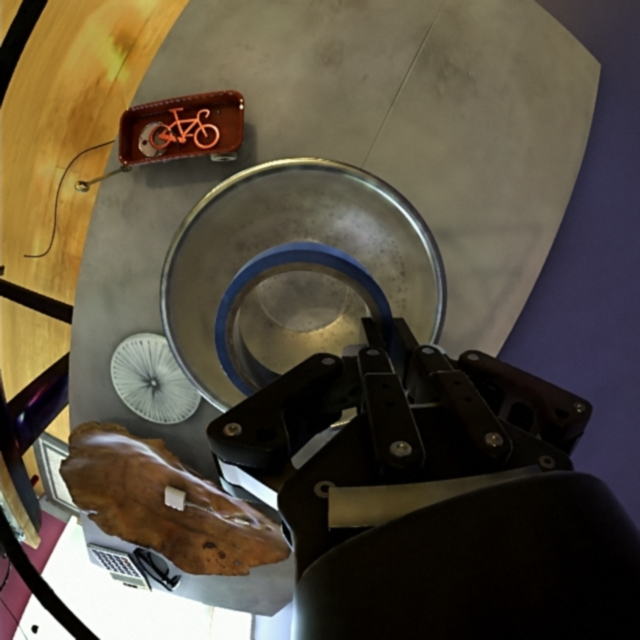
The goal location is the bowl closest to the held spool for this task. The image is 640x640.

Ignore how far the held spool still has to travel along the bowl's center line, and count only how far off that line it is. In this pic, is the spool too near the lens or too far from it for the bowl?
Too near

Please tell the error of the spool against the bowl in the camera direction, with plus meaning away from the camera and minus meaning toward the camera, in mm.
-1.7 mm

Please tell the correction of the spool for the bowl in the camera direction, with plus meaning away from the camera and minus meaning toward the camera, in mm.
+1.7 mm

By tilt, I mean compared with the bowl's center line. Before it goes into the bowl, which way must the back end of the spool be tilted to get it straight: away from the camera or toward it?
The back end must be tilted 3.5° toward the camera.

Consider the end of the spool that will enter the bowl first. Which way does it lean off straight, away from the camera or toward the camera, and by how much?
Toward the camera, 3.5°

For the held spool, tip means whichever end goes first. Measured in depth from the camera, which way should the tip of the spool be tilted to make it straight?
Away from the camera

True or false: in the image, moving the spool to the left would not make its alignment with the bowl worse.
False

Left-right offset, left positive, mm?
1.7 mm
